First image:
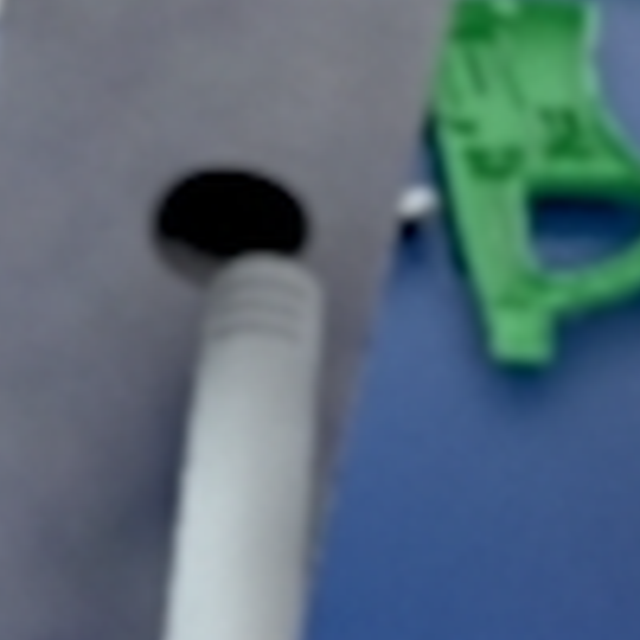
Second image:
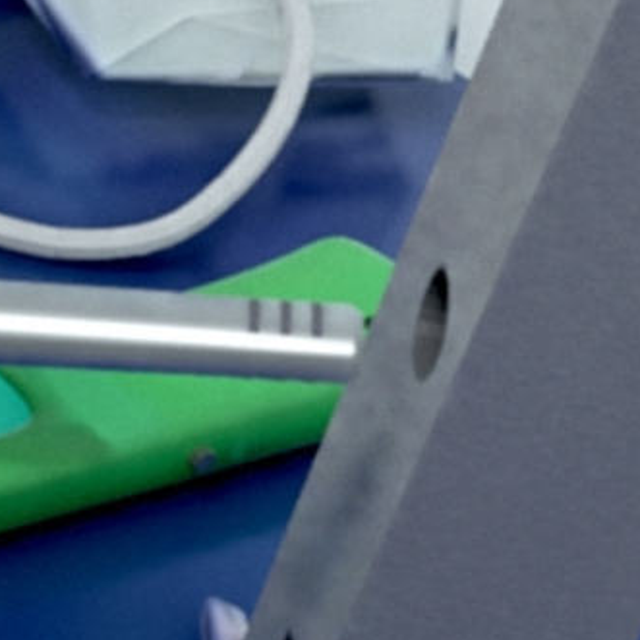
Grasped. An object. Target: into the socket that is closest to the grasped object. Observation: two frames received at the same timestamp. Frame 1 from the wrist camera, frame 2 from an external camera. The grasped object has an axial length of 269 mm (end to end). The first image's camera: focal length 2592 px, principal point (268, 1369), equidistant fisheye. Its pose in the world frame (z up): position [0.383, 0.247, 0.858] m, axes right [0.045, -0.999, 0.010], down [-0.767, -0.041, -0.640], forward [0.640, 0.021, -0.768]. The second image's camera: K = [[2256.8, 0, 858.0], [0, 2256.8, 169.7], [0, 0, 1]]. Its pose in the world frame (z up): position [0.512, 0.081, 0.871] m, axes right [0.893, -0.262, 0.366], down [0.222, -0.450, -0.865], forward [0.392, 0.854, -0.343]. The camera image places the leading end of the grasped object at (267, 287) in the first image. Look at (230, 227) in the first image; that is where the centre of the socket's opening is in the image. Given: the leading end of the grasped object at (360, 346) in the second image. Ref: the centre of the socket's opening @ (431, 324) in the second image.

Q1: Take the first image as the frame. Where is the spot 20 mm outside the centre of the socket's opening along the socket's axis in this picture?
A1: (213, 350)
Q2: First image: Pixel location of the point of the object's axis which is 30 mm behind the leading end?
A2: (254, 559)
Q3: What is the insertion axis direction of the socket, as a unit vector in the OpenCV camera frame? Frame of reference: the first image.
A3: [0.05, -0.77, 0.64]
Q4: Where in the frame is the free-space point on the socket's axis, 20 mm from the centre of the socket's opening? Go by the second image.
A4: (207, 278)
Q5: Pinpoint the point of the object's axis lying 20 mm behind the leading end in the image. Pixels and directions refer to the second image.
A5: (121, 336)
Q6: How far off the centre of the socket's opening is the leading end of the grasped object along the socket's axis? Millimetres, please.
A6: 6.1 mm
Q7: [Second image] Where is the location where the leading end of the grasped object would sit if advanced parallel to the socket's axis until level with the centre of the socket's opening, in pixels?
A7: (428, 359)
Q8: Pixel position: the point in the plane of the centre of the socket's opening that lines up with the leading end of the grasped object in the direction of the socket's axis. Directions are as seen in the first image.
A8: (270, 252)
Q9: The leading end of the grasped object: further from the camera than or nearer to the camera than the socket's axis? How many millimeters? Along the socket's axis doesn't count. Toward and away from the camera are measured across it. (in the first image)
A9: further, 1.7 mm
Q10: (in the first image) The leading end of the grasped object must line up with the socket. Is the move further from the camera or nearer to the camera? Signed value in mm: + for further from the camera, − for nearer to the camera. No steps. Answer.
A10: -1.7
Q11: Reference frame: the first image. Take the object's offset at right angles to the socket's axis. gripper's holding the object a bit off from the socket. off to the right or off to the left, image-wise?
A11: to the right
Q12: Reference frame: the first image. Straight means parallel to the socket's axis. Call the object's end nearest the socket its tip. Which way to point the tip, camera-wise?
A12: Away from the camera.
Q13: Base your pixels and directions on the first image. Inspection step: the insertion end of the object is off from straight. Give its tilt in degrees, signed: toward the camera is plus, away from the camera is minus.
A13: 9°
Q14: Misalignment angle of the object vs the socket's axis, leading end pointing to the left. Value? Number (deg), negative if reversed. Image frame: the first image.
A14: 2
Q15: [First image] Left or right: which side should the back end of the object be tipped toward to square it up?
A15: Left
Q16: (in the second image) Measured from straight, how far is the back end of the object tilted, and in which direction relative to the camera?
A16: 4°, away from the camera
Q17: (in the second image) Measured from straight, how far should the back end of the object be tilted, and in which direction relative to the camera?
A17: 4°, toward the camera
